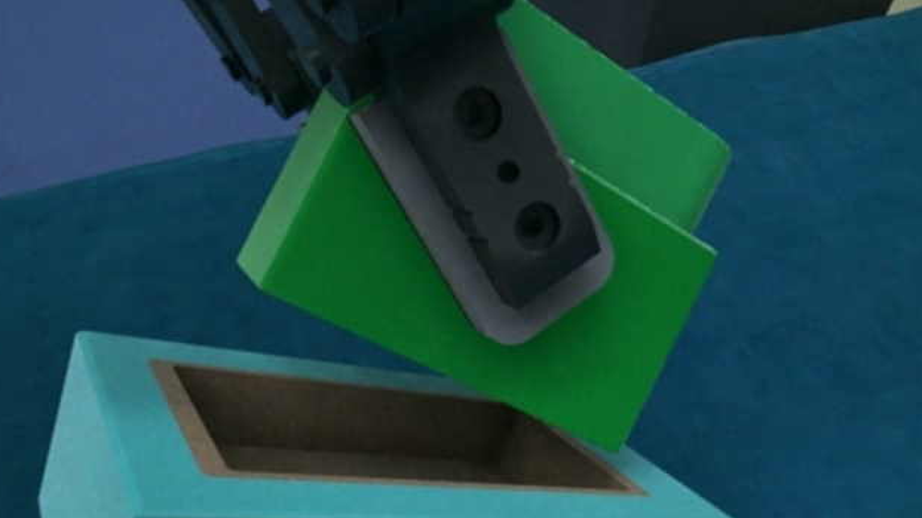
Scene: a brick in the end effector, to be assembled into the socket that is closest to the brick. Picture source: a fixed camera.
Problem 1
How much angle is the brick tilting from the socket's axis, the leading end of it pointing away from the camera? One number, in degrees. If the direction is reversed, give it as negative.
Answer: -10

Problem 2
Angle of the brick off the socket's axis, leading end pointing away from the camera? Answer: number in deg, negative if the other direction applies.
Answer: -10

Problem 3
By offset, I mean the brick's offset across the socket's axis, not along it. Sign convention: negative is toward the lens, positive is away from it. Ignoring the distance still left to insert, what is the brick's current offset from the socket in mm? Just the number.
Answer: 5.3

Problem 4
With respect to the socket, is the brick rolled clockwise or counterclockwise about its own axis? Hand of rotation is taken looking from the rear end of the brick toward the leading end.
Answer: clockwise

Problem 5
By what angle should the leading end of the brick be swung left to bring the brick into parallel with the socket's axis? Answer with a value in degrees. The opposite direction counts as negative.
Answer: -10

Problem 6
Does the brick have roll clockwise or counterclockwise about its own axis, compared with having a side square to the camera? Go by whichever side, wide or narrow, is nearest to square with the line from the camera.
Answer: counterclockwise

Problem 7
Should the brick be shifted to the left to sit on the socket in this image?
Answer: No

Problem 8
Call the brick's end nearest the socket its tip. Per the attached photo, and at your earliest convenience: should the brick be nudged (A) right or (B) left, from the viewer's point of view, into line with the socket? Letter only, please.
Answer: A
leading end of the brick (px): (425,357)
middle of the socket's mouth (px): (408,429)
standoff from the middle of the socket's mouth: 1.04 cm
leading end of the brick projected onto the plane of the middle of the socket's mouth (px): (406,417)
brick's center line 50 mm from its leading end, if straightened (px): (519,45)
